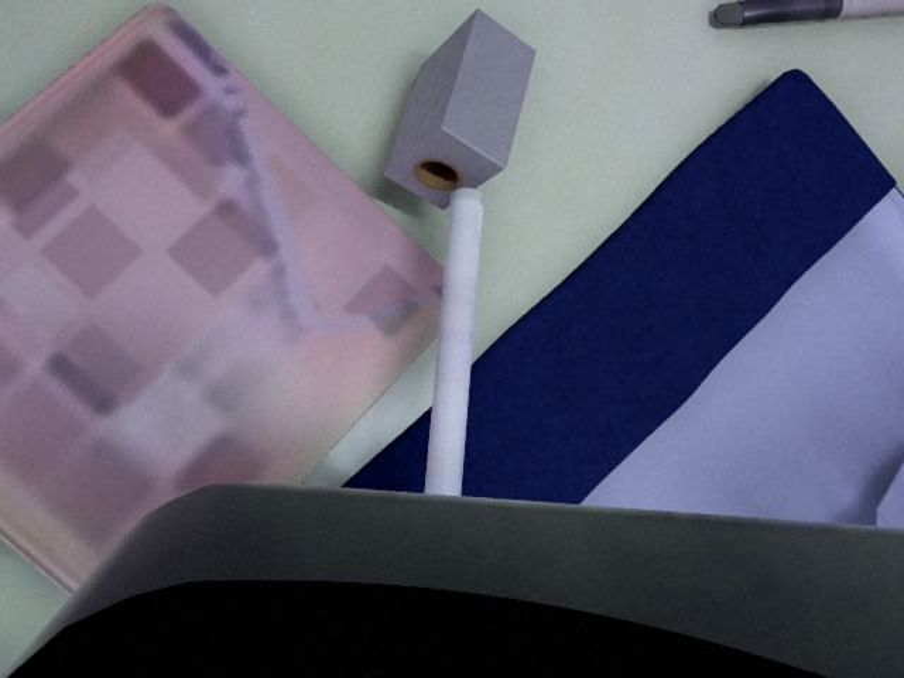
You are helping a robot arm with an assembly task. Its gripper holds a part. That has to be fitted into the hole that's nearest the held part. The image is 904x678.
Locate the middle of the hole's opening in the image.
(437, 175)
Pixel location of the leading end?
(467, 192)
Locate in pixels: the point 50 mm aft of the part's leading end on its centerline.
(449, 415)
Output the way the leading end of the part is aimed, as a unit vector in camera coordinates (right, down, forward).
[0.08, -0.96, 0.25]
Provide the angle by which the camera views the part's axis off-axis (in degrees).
65°
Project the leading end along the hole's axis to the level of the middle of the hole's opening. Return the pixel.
(470, 182)
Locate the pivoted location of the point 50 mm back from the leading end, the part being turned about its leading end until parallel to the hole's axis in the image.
(410, 398)
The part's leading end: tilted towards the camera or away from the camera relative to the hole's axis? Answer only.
towards
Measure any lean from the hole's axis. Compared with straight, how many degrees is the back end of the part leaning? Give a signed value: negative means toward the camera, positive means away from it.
+9°
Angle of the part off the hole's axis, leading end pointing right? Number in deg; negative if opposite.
-10
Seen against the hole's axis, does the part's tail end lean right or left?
right
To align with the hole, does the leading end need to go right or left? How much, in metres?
left, 0.0075 m
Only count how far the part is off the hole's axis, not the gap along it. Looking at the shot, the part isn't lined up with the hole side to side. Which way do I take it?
Left
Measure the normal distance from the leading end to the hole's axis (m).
0.0076 m
